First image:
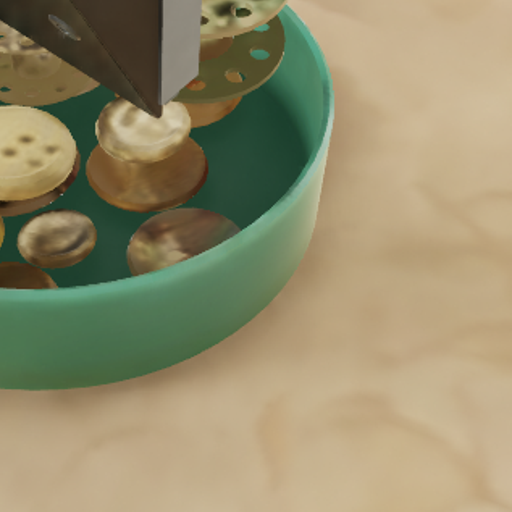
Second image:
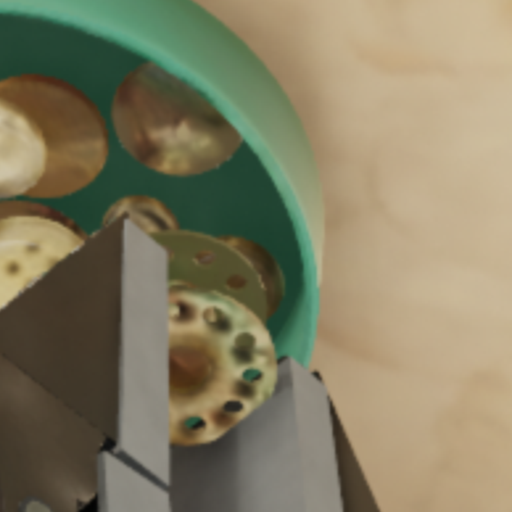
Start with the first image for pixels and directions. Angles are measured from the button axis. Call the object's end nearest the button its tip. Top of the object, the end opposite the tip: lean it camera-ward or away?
Away
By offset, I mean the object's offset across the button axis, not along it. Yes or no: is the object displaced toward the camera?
Yes
